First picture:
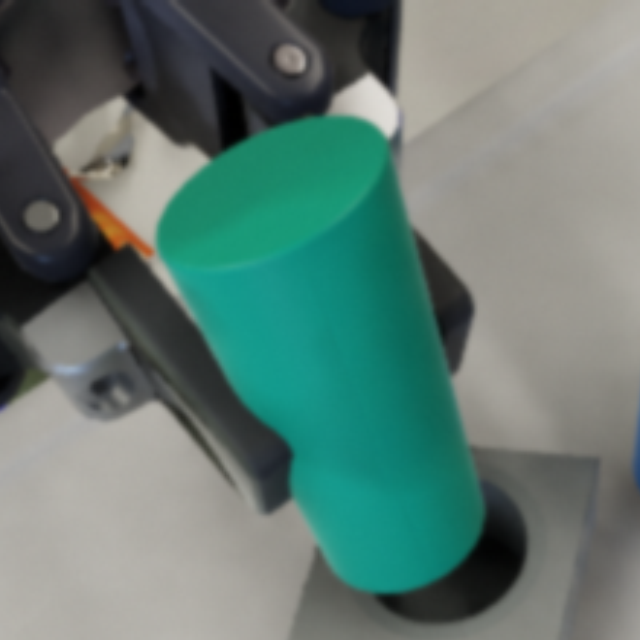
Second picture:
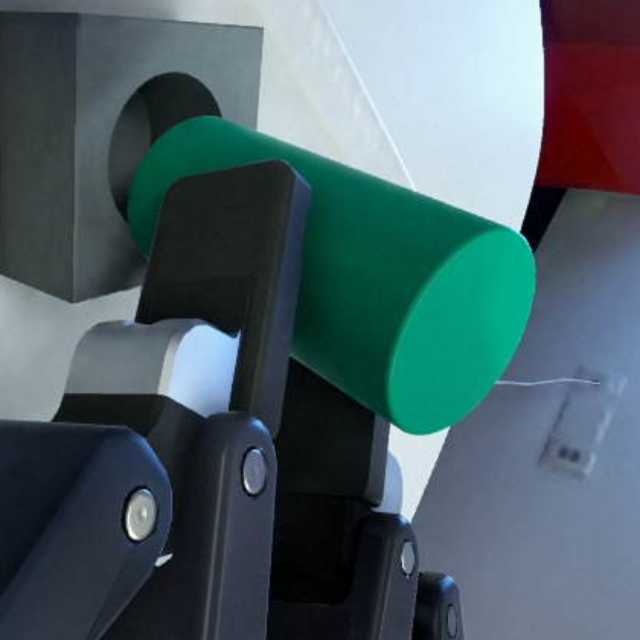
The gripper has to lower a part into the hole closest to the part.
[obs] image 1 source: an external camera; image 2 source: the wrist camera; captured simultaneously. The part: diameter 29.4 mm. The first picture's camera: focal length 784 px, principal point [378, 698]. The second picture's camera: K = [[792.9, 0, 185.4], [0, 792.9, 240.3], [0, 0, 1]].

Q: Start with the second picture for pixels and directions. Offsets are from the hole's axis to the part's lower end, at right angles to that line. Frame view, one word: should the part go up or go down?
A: up
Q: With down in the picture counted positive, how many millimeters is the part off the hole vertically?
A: 5.9 mm
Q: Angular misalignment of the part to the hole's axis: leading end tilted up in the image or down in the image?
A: Up
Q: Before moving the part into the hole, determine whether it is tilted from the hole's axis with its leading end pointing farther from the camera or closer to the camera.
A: Farther
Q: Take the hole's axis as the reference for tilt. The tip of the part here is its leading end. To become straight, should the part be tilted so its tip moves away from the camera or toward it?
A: It should be tilted so its tip moves toward the camera.
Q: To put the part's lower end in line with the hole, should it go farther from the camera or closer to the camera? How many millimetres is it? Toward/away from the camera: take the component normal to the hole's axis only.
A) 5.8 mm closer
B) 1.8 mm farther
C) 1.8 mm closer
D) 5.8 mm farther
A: C
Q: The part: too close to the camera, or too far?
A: Too far
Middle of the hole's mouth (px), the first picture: [442, 546]
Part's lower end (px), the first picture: [403, 527]
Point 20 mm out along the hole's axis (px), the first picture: [424, 484]
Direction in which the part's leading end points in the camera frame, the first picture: [0.29, 0.49, 0.82]
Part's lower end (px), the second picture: [194, 194]
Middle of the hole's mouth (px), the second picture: [170, 156]
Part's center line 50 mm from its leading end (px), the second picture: [411, 307]
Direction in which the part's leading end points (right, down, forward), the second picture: [-0.58, -0.35, 0.73]
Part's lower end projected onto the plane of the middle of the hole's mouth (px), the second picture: [171, 189]
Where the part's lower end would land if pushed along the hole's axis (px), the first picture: [409, 544]
